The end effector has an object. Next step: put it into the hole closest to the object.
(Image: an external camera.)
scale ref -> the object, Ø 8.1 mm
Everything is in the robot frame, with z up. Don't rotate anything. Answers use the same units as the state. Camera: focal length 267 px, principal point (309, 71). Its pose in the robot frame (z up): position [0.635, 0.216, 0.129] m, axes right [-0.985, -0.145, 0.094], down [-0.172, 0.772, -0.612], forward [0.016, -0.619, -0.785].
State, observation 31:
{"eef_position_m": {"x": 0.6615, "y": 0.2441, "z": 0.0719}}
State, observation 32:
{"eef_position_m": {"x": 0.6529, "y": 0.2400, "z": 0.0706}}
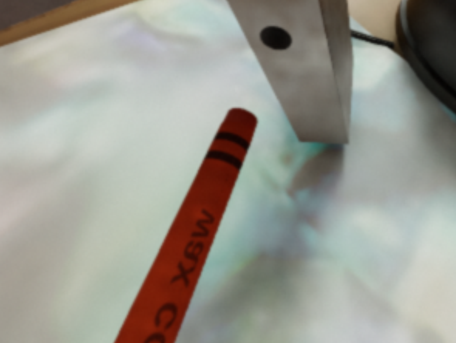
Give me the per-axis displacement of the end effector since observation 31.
{"x": -0.0086, "y": -0.0041, "z": -0.0013}
